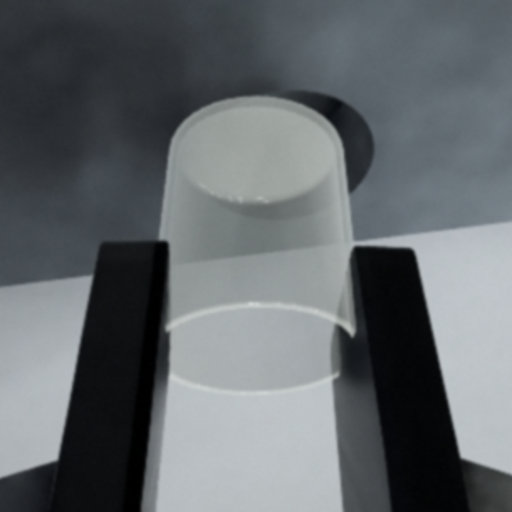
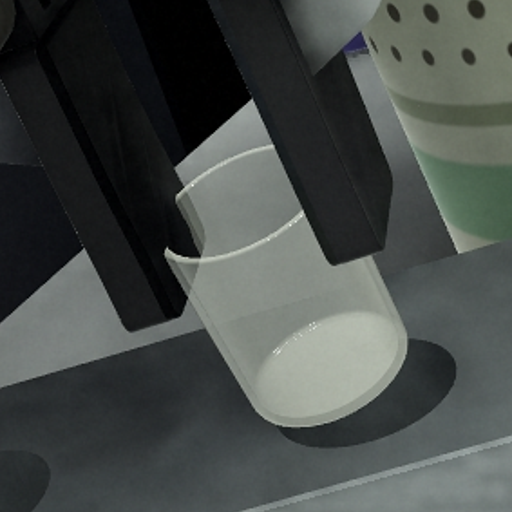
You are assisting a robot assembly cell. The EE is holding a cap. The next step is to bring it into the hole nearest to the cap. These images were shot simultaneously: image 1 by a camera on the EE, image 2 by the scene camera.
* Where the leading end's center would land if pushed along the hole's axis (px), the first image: [255, 140]
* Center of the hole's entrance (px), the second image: [364, 390]

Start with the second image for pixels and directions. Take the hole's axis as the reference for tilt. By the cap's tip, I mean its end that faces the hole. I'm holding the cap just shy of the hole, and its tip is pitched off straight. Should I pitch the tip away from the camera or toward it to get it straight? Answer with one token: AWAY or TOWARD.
TOWARD

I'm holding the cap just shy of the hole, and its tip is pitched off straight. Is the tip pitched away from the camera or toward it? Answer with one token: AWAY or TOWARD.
AWAY

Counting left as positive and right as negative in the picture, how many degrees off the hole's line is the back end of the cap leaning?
7°
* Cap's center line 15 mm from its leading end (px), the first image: [257, 247]
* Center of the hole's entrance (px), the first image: [286, 160]
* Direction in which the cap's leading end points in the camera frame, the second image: [0.38, 0.75, 0.53]
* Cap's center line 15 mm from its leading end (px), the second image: [285, 285]
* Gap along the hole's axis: 0.20 cm
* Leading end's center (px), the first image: [257, 150]
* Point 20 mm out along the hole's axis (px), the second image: [319, 260]
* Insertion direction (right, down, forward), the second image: [0.29, 0.85, 0.44]
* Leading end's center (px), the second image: [330, 370]
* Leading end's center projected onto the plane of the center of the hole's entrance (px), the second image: [335, 382]

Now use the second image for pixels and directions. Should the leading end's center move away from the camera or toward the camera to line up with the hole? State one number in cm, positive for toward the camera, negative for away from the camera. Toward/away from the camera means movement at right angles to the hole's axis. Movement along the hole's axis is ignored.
+0.47

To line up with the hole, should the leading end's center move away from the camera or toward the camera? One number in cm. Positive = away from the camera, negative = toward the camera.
-0.47

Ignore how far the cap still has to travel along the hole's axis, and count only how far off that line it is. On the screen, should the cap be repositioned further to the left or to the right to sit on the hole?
It should be repositioned further to the right.

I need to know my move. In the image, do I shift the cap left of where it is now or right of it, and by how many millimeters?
Right of it, 3.3 mm

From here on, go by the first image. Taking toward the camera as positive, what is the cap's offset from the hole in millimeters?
4.5 mm
